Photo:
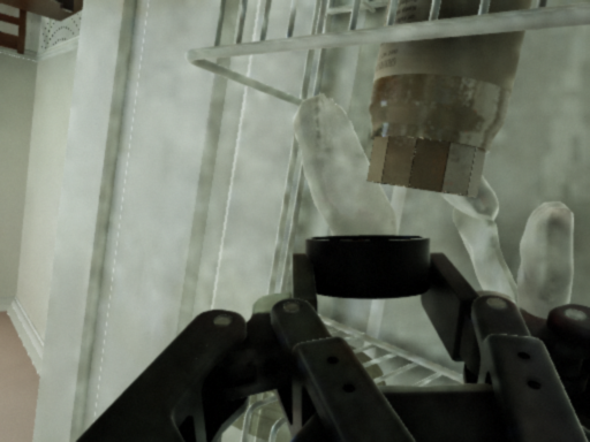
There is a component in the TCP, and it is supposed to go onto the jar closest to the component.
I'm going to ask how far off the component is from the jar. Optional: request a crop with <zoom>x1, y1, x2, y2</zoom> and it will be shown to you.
<zoom>240, 90, 550, 400</zoom>
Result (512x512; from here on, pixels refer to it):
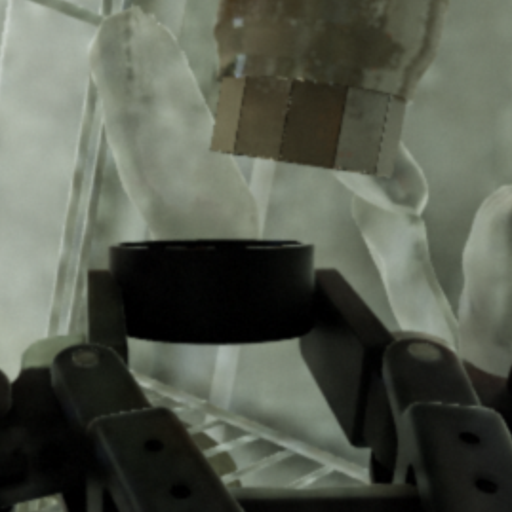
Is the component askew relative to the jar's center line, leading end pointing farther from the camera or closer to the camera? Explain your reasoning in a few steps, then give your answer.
If it were straight, the component would be seen about 97° from end-on
It's seen about 93° from end-on
Its back end leans 97 - 93 = 4° closer to the camera, so its leading end points farther from the camera
=> Farther
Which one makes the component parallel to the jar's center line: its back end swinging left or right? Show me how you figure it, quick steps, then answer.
Leading end at (209, 243)
10 mm back along its center line: (209, 288)
If it were straight, that would be at (201, 287)
The difference has a component of 8.6 px right
At about 4.57 px/mm, that's 8.6 / 4.57 = 1.9 mm
Its back end leans asin(1.9 / 10) = 11° that way, so its leading end points left
=> Left
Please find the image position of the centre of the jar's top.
(297, 164)
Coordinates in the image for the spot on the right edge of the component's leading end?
(314, 242)
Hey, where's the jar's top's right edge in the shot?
(390, 178)
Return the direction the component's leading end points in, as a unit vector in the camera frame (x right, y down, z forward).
[-0.02, -1.00, -0.01]
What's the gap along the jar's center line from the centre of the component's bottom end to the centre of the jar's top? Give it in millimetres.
20.3 mm
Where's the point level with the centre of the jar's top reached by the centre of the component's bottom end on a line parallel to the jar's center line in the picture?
(225, 152)
